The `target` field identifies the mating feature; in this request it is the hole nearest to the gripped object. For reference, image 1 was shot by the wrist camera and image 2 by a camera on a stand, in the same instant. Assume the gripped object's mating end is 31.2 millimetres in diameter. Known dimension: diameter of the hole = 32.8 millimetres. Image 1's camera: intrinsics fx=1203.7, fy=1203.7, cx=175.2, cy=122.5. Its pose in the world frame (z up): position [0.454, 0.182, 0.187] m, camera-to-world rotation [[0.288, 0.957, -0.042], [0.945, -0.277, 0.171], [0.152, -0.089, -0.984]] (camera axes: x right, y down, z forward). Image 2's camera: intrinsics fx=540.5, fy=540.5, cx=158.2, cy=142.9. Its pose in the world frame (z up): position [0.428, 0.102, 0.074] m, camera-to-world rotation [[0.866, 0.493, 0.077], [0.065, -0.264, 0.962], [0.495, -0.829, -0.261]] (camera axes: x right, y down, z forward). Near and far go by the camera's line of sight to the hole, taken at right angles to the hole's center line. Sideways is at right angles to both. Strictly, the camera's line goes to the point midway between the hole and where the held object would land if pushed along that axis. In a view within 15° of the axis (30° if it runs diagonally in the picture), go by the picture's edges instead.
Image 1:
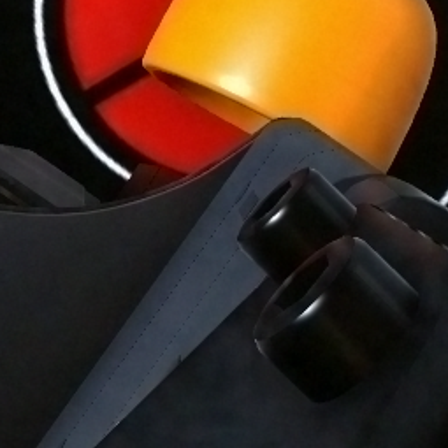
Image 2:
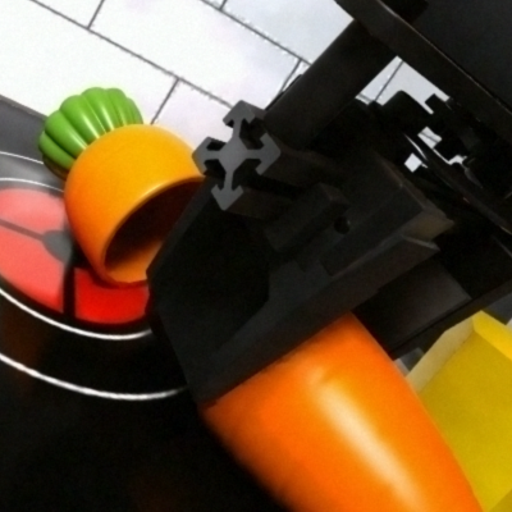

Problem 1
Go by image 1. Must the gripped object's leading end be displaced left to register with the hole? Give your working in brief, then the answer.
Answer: Leading end at (234, 225), hole at (258, 126)
Gap along the axis ≈ 13.9 mm
Pushed straight in, it lands at (279, 138)
Its miss has a component of 24.9 px right
Scale that way ≈ 7.11 px/mm
Offset = 24.9 / 7.11 = 3.5 mm
Answer: yes
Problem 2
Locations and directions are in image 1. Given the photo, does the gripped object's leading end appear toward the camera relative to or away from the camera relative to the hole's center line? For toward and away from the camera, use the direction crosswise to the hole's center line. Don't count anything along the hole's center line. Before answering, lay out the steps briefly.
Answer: Image 1: leading end at (234, 225), hole at (258, 126)
Image 2: leading end at (203, 282), hole at (165, 233)
Let g be the gap along the axis, d the offset away from image 1's camera, and s the offset to the right in image 1
s ≈ 3.5 mm
In image 1 it looks 14.0 mm out along the axis: 1.0 g + 0.08 d = 14.0
In image 2 it looks 0.2 mm across the axis (right is positive): -0.78 d + 0.63 s = 0.2
Solving: g = 13.8 mm, d = 2.6 mm
Answer: away
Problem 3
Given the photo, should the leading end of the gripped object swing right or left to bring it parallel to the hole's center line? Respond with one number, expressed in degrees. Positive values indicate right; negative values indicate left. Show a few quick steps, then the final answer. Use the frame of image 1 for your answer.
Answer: Leading end at (234, 225)
10 mm back along its center line: (195, 284)
If it were straight, that would be at (201, 288)
The difference has a component of 6.7 px left
At about 7.15 px/mm, that's 6.7 / 7.15 = 0.9 mm
Its tail end leans asin(0.9 / 10) = 5° that way, so its leading end points right
Answer: -5
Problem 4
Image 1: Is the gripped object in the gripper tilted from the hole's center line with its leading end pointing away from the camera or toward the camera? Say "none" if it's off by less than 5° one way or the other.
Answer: away
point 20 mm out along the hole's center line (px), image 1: (191, 252)
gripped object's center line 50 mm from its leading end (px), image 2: (377, 480)
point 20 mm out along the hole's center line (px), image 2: (214, 298)
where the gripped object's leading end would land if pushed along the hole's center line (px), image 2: (171, 239)
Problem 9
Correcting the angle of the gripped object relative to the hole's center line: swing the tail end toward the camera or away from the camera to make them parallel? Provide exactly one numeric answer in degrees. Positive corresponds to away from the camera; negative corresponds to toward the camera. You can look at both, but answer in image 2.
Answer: 10
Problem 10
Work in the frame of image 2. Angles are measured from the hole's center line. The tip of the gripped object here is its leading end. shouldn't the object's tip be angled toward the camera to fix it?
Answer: yes
